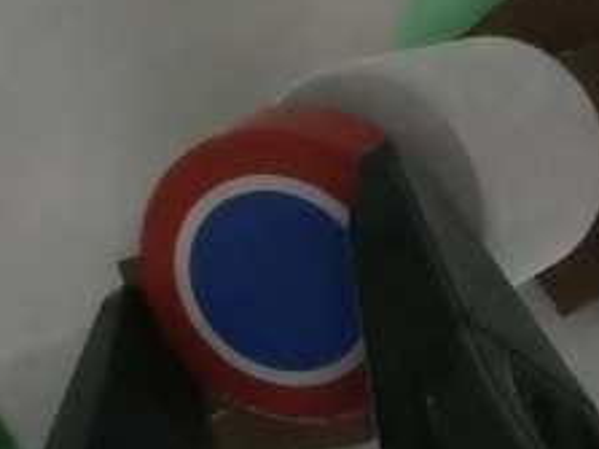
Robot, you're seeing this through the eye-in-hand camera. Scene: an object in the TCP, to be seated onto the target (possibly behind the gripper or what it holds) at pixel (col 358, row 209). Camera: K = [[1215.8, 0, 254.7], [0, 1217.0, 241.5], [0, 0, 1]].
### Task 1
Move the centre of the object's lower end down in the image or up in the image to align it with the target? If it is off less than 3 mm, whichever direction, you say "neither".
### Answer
neither
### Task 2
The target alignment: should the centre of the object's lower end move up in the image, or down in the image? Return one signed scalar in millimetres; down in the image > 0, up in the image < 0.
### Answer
-2.3
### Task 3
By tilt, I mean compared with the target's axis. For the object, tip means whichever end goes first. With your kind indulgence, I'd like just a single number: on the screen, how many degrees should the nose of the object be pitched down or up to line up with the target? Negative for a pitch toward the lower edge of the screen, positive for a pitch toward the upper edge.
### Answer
-12°
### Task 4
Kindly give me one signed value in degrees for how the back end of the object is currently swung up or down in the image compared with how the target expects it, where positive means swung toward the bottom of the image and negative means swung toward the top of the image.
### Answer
+12°
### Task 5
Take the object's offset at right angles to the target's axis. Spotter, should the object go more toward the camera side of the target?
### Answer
Yes
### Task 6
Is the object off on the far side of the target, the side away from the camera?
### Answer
Yes
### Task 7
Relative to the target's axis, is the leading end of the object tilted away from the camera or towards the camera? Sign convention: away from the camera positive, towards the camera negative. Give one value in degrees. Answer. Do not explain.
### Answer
9
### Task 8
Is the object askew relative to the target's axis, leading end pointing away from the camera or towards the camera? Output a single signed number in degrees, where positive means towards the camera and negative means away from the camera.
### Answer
-9
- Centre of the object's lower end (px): (313, 245)
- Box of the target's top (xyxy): [241, 65, 490, 347]
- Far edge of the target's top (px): (252, 251)
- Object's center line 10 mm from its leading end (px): (286, 274)
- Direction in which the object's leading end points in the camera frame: [0.38, -0.37, 0.85]
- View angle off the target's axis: 34 degrees
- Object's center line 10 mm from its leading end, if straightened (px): (270, 262)
